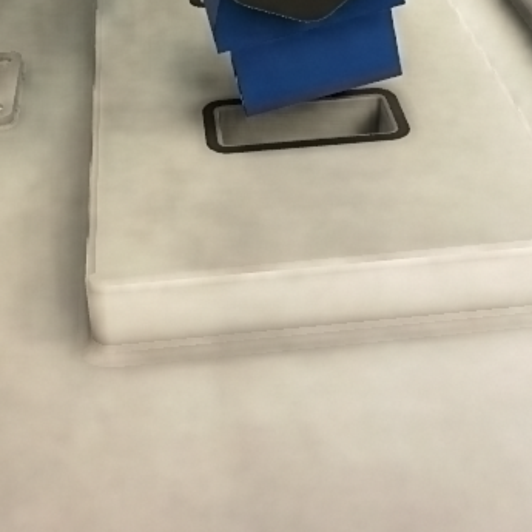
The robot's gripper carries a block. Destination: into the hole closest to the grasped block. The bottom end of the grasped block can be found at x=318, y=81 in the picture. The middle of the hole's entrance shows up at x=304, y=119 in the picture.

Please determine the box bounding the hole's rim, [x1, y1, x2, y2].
[217, 95, 394, 144]

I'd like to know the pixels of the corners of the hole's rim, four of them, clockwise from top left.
x=217, y=108, x=380, y=95, x=394, y=130, x=222, y=144

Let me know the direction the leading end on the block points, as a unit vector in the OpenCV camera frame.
[0.21, 0.88, 0.42]

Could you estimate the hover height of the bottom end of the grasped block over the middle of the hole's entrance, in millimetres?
4.5 mm

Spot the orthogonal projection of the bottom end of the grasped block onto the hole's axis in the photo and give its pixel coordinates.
x=304, y=85

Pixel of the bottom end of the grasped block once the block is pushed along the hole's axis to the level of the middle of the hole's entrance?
x=318, y=114

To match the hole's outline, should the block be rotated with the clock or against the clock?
with

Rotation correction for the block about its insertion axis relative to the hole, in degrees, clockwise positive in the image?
+3

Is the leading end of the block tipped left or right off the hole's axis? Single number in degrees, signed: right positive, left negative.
11

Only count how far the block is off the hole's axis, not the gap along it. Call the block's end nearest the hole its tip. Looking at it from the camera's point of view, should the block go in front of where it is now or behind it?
front

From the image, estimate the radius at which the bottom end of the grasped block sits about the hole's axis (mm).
1.9 mm
